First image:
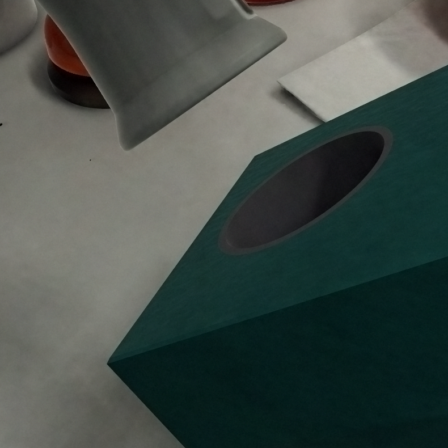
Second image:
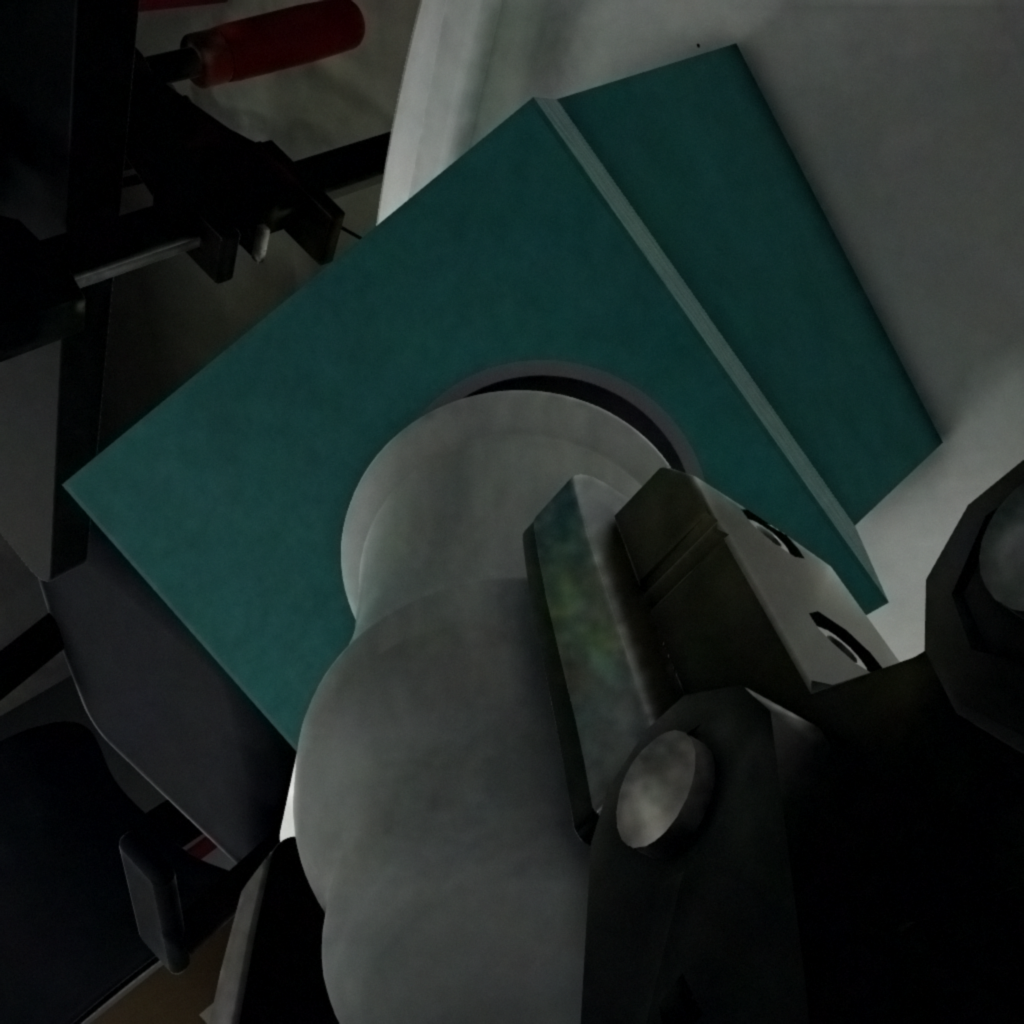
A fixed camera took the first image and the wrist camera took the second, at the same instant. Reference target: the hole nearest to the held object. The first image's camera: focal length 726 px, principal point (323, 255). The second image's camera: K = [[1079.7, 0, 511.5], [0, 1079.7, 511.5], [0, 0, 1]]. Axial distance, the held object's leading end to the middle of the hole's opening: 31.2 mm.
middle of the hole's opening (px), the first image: (302, 187)
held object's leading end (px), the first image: (207, 96)
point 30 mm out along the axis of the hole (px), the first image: (232, 83)
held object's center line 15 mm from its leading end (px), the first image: (166, 38)
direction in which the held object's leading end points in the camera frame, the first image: [0.55, 0.79, 0.27]
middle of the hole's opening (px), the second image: (545, 519)
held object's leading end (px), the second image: (519, 557)
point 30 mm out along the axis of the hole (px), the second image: (520, 600)
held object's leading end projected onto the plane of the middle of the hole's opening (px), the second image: (545, 479)
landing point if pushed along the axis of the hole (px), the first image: (283, 203)
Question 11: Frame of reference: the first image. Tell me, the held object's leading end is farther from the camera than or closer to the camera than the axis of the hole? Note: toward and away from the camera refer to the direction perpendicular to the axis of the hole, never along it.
closer
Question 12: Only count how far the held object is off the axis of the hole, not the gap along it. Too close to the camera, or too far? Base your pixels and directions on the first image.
Too close.
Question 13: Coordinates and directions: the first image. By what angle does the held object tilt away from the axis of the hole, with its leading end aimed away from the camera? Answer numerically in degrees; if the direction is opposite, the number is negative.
-8
